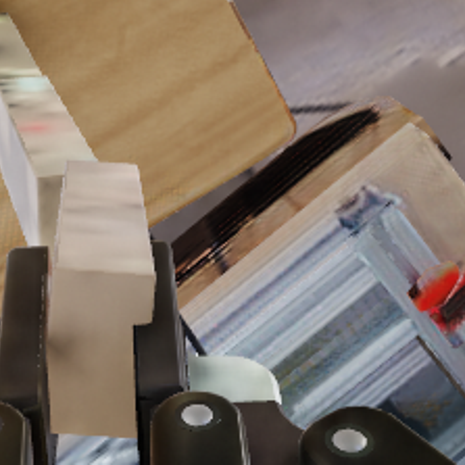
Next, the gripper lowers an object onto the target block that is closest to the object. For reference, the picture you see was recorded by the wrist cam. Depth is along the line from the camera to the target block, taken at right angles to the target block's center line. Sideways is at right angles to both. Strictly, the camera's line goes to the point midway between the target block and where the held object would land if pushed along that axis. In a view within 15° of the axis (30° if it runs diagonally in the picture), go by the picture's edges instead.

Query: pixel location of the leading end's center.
x=97, y=219

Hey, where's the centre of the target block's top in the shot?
x=72, y=227

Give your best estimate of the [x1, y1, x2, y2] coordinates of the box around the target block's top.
[35, 170, 107, 283]

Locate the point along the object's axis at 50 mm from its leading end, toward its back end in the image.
x=99, y=295

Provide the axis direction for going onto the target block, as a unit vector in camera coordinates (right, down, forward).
[-0.21, -0.28, 0.94]

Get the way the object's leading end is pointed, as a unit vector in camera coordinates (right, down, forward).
[-0.02, -0.12, 0.99]

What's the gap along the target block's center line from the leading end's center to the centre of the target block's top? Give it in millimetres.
10.3 mm

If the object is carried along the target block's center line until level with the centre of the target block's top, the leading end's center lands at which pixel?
x=87, y=200

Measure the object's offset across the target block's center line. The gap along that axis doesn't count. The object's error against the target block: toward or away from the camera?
Toward

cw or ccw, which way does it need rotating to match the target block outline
ccw

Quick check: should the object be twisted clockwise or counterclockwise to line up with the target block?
counterclockwise

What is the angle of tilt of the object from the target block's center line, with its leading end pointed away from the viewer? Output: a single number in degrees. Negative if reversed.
13

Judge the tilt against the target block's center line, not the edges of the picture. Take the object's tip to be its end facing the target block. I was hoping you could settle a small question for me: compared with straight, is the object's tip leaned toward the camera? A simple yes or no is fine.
No

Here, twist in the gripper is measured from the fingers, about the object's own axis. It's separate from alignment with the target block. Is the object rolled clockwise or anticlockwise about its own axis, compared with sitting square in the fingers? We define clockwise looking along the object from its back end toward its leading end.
Clockwise
